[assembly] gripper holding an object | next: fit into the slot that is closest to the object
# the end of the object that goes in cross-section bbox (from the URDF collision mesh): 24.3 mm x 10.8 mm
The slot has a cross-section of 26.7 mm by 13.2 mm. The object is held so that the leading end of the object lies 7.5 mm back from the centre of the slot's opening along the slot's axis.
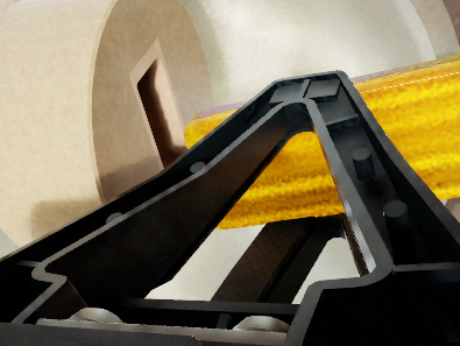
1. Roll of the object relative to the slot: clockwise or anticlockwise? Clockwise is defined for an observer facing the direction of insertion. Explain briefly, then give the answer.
Across its leading end, its midline runs from (187, 120) to (211, 216)
Matched to the slot, that would run from (184, 125) to (214, 209)
So it's rolled about 14° clockwise
=> Clockwise
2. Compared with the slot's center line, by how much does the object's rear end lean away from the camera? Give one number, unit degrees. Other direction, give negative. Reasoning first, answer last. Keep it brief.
Leading end at (199, 169)
30 mm back along its center line: (346, 148)
If it were straight, that would be at (345, 167)
The difference has a component of 2.5 px further from the camera
At about 0.88 px/mm, that's 2.5 / 0.88 = 2.8 mm
Its rear end leans asin(2.8 / 30) = 5° that way, so its leading end points nearer to the camera
=> 5
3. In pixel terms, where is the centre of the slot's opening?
(165, 123)
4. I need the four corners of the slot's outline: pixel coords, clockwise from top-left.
(159, 53), (190, 156), (171, 191), (136, 84)
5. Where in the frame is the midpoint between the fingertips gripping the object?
(329, 139)
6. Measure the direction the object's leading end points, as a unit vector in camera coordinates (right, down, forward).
[-0.93, 0.13, 0.35]
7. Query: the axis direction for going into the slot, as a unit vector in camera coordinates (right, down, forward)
[-0.90, 0.01, 0.44]
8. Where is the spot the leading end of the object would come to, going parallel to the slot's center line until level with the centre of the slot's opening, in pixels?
(168, 170)
